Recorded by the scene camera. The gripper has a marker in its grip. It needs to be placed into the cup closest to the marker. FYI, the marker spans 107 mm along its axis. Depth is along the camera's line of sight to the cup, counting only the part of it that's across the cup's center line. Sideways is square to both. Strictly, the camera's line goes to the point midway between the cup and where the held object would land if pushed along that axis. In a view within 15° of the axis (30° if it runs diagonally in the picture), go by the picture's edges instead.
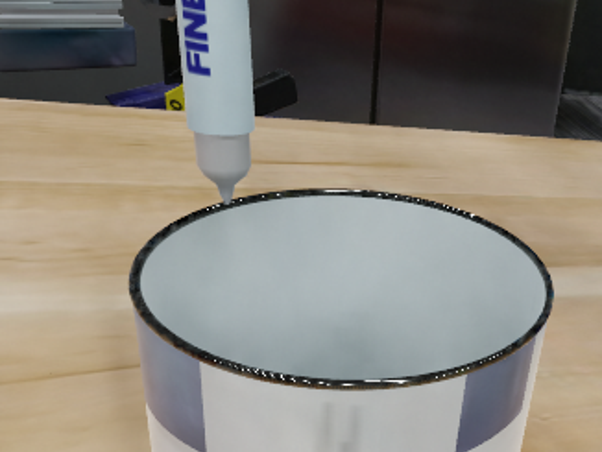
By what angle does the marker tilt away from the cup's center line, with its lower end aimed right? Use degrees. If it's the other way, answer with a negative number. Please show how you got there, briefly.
Lower end at [227, 203]
30 mm back along its center line: [214, 41]
If it were straight, that would be at [222, 45]
The difference has a component of 9.2 px left
At about 6.88 px/mm, that's 9.2 / 6.88 = 1.3 mm
Its upper end leans asin(1.3 / 30) = 2° that way, so its lower end points right
Final answer: 2

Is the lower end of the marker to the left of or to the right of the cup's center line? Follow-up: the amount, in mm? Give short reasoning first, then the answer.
Lower end at [227, 203], cup at [363, 269]
Gap along the axis ≈ 6.7 mm
Pushed straight in, it lands at [228, 235]
Its miss has a component of 135.3 px left
Scale that way ≈ 5.86 px/mm
Offset = 135.3 / 5.86 = 23.1 mm
Final answer: Left, 23.1 mm

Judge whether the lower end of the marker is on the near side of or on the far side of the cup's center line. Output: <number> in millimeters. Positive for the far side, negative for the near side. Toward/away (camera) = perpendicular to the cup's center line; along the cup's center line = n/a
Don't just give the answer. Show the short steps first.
Lower end at [227, 203], cup at [363, 269]
Gap along the axis ≈ 6.7 mm
Pushed straight in, it lands at [228, 235]
Its miss has a component of 30.7 px to the far side
Scale that way ≈ 2.51 px/mm
Offset = 30.7 / 2.51 = 12.2 mm
Final answer: 12.2

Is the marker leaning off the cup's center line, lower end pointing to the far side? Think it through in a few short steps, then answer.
If it were straight, the marker would be seen about 64° from end-on
It's seen about 69° from end-on
Its upper end leans 69 - 64 = 5° to the far side, so its lower end points to the near side
Final answer: No
